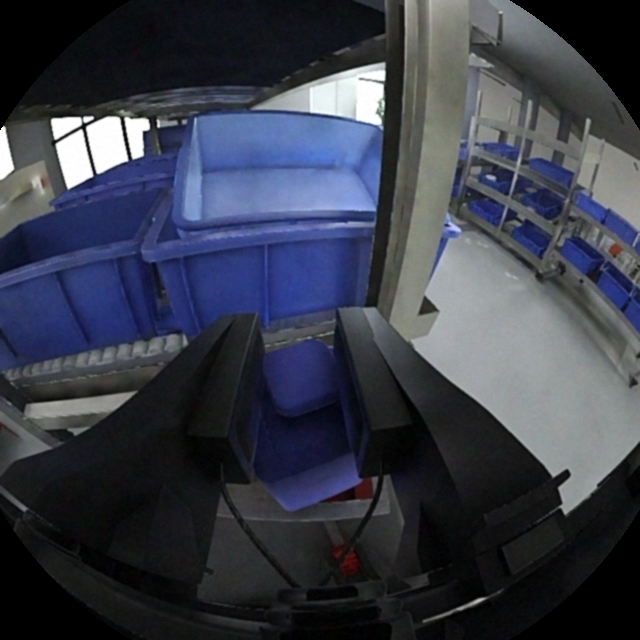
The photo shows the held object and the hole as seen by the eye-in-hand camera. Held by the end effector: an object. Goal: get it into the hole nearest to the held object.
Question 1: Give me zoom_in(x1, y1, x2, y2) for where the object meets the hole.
zoom_in(180, 270, 410, 500)
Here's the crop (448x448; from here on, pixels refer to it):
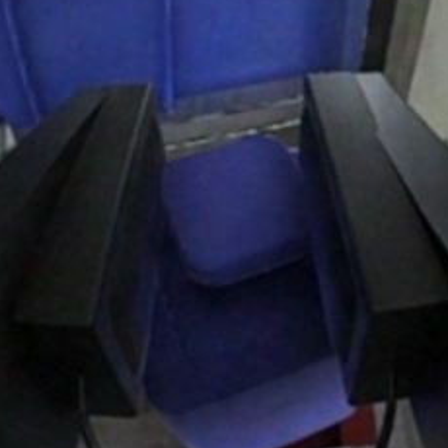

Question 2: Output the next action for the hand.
Tilt the object's rear end 5° toward the bottom of the picture, pivoting on its lower end. Roll it 21° clockwise, as seen from its rear end. Move the object 9.6 mm to the right and 1.3 mm toward the top of the picture. Then slide it straight in.

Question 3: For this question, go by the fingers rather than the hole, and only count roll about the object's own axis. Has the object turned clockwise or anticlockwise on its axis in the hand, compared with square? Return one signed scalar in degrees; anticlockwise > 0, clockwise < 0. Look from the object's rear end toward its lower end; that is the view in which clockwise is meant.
20
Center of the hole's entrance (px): [288, 378]
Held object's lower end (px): [254, 380]
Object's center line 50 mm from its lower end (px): [247, 306]
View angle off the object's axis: 18°
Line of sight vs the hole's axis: 12°
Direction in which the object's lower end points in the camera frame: [0.00, 0.76, 0.64]

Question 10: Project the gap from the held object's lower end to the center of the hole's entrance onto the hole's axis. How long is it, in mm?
Can't tell exactly when looking along the axis: roughly 2 to 19 mm. A look from the side would help.
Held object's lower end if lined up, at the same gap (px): [288, 375]
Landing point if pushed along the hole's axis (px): [255, 383]
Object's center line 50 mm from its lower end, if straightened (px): [246, 327]
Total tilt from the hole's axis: 5°
